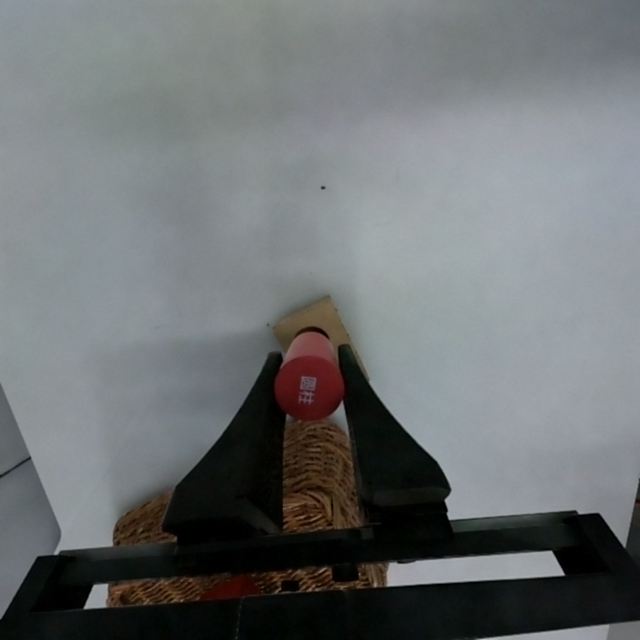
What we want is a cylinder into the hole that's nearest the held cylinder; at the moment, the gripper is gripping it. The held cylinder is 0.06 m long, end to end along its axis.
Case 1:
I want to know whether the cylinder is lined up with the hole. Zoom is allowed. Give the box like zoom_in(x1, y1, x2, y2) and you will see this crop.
zoom_in(240, 270, 430, 460)
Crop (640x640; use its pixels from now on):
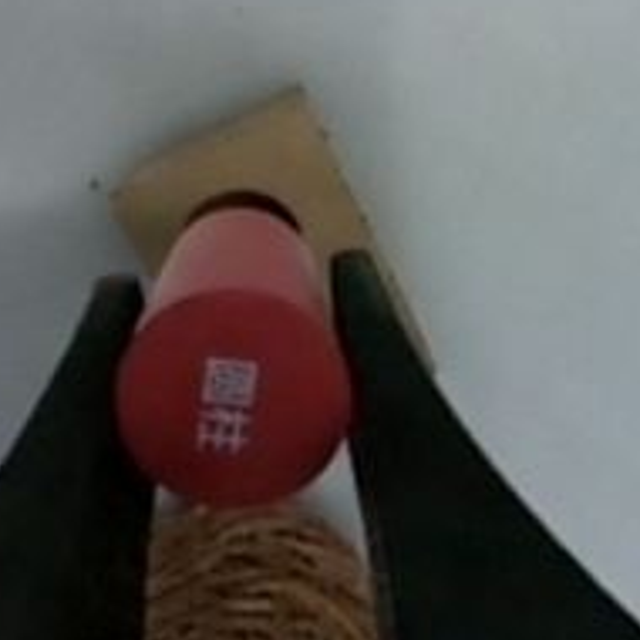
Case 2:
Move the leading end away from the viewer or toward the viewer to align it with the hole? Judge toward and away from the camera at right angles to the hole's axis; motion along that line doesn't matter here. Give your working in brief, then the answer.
Leading end at [240, 280], hole at [240, 249]
Gap along the axis ≈ 35.9 mm
Pushed straight in, it lands at [247, 227]
Its miss has a component of 22.6 px toward the viewer
Scale that way ≈ 4.04 px/mm
Offset = 22.6 / 4.04 = 5.6 mm
Final answer: away
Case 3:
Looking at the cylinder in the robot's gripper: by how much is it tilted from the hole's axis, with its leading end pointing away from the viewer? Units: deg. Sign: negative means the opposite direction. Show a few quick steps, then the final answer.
If it were straight, the cylinder would be seen about 20° from end-on
It's seen about 15° from end-on
Its rear end leans 20 - 15 = 5° toward the viewer, so its leading end points away from the viewer
Final answer: 5
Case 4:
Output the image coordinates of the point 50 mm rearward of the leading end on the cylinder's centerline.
[226, 376]
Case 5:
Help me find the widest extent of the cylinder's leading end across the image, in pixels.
149 px
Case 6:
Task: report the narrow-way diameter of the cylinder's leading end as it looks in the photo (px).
142 px
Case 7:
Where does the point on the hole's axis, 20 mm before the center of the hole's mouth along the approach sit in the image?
[236, 278]
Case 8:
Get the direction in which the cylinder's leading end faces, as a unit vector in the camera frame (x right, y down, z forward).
[0.00, -0.12, 0.99]
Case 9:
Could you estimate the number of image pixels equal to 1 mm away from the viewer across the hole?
4.0
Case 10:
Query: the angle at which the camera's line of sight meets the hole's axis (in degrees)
18 degrees
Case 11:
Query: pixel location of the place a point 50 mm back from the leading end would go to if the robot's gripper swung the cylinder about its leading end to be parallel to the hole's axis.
[225, 407]
